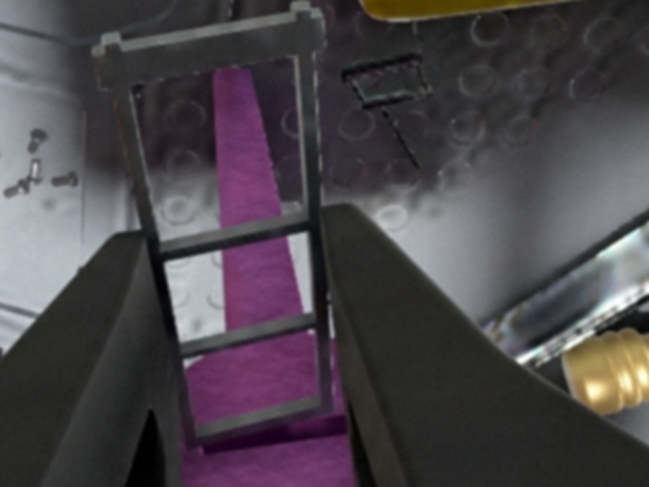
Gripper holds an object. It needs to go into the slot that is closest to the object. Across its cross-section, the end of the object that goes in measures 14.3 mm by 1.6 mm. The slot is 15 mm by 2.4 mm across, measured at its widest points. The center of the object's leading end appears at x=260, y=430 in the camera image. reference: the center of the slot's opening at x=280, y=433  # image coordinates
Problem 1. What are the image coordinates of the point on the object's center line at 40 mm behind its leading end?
x=206, y=49

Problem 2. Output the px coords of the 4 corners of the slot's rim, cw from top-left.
x=198, y=435, x=359, y=412, x=363, y=431, x=200, y=455

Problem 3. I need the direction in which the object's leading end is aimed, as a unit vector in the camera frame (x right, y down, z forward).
[0.11, 0.83, 0.55]

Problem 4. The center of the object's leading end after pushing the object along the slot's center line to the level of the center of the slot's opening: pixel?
x=261, y=438

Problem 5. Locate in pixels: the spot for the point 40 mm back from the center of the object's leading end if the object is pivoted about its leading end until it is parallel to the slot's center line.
x=198, y=53

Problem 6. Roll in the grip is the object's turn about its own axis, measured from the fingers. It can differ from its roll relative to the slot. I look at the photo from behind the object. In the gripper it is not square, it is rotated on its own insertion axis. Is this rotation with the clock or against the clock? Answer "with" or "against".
against

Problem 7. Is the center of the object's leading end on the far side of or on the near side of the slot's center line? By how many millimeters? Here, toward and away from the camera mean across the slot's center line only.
near side, 0.2 mm

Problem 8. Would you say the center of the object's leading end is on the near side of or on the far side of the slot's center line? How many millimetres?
near side, 0.2 mm

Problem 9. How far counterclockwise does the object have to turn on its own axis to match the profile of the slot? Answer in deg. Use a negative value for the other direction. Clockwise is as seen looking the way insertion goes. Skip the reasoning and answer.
-5

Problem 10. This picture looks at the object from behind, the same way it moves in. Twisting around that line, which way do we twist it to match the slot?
Clockwise.

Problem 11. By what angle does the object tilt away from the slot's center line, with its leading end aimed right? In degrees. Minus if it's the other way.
-1
